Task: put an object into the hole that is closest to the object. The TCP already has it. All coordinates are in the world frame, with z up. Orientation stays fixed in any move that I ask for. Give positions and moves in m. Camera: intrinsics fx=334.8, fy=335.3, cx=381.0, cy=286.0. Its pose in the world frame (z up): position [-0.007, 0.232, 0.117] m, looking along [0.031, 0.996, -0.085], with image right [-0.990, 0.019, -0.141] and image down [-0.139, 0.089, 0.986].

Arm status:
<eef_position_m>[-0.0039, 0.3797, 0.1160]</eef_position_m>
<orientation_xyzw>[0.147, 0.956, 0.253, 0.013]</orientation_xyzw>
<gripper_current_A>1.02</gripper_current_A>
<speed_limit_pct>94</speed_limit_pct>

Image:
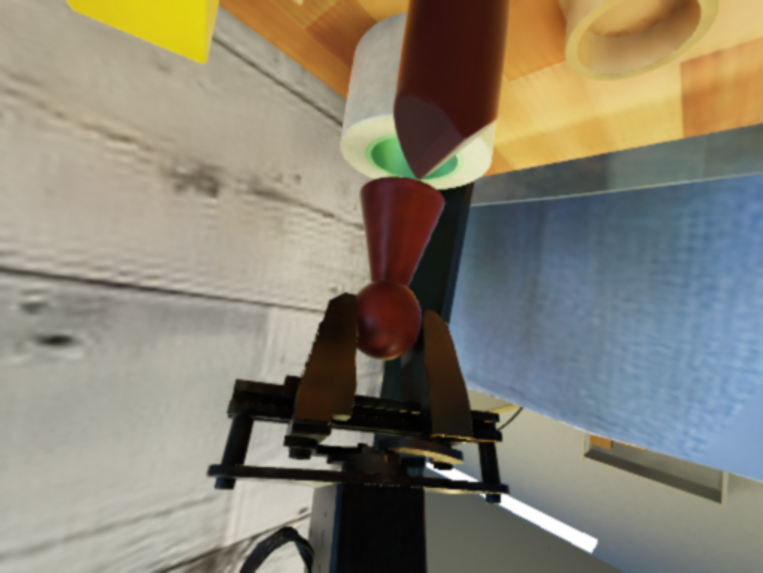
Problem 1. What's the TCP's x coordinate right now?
-0.0039
